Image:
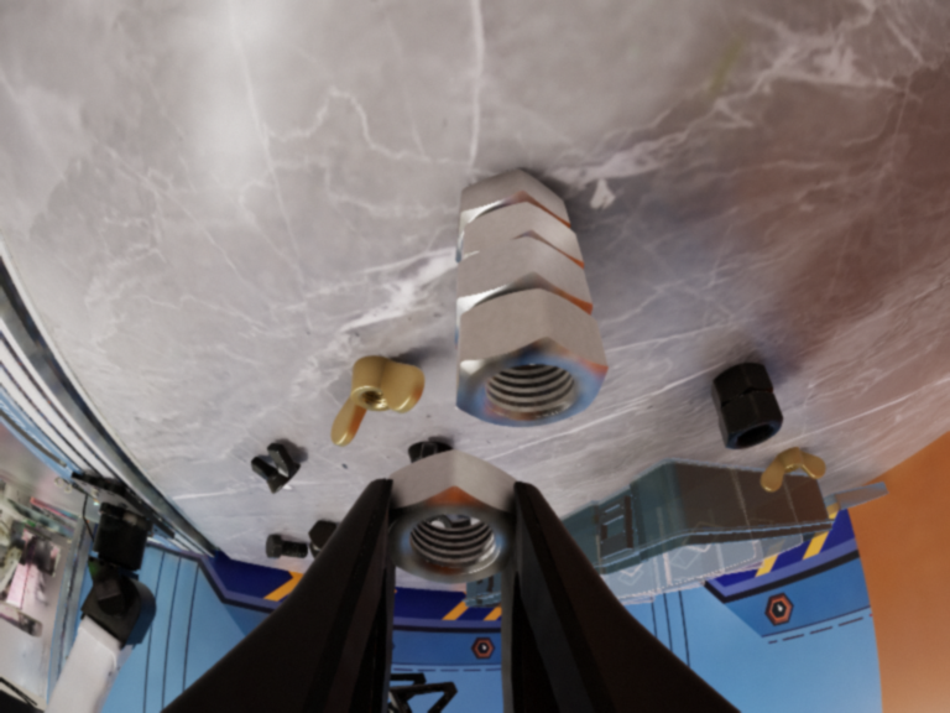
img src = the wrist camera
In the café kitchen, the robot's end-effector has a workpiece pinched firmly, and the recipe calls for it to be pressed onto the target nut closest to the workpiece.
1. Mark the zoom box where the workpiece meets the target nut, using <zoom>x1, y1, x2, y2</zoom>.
<zoom>350, 220, 770, 640</zoom>
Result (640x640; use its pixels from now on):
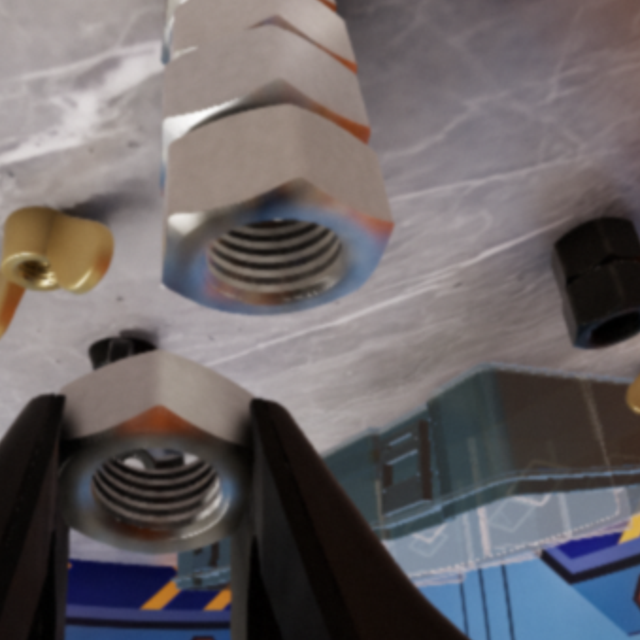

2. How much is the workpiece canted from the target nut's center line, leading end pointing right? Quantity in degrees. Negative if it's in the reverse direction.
-2

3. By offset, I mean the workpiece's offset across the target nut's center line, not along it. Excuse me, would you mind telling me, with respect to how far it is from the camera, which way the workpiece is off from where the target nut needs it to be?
Too far from the camera

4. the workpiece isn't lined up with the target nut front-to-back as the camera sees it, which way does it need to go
forward, toward the camera

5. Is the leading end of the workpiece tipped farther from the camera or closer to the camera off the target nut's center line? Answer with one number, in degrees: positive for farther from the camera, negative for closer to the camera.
27

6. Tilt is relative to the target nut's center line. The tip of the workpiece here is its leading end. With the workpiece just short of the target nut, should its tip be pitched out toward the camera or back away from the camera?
Out toward the camera
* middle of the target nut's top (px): (273, 267)
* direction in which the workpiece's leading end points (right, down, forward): [-0.03, -0.42, 0.90]
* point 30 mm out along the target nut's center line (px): (294, 559)
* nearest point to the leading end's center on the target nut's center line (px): (281, 358)
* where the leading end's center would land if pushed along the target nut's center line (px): (157, 350)
